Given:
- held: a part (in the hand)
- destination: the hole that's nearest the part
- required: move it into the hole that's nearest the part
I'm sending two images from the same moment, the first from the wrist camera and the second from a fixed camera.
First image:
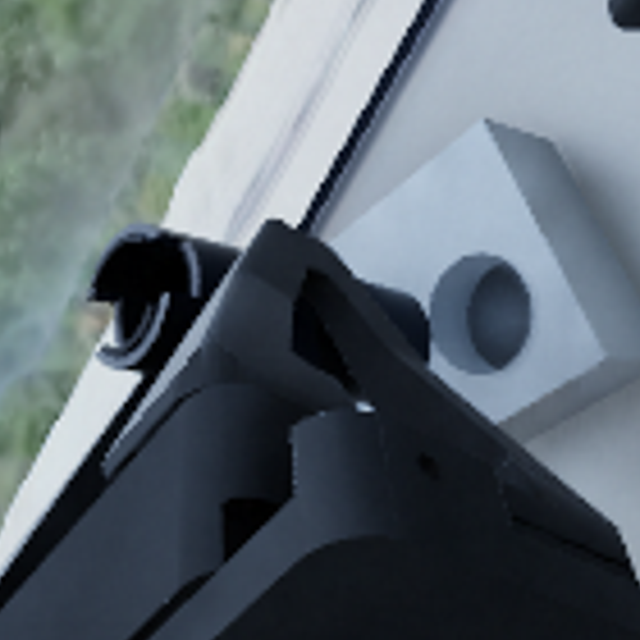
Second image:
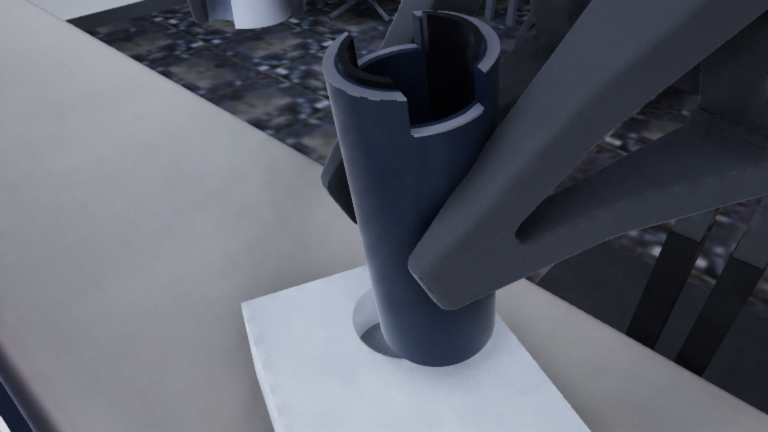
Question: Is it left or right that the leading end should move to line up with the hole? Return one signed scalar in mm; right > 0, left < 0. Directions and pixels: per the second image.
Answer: -7.4
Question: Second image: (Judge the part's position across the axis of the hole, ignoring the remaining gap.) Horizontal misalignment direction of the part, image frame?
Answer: right
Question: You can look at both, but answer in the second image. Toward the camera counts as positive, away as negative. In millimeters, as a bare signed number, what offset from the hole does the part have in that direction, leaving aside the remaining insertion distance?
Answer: 11.9
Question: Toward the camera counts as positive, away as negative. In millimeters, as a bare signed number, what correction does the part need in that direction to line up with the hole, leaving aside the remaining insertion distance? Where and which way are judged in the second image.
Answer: -11.9
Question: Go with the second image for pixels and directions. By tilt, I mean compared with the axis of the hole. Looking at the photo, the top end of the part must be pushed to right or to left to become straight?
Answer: right
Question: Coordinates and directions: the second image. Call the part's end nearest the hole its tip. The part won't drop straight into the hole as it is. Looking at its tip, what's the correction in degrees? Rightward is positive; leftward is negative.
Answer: -7°
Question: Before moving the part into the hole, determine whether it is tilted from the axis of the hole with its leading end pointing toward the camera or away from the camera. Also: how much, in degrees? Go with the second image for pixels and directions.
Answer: Away, 6°
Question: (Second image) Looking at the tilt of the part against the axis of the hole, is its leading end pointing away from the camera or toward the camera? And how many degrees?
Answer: Away, 6°
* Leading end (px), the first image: (389, 348)
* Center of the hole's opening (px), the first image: (478, 313)
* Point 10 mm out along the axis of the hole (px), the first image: (450, 312)
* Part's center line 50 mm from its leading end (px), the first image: (181, 306)
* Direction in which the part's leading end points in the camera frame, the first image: [0.70, 0.19, 0.69]
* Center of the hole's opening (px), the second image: (403, 316)
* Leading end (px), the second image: (437, 318)
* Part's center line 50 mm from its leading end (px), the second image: (416, 116)
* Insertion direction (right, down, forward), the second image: [-0.01, 0.78, 0.63]
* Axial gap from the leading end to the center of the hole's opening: 13.9 mm
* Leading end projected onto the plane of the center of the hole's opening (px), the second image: (433, 360)
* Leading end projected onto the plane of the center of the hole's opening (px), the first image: (429, 349)
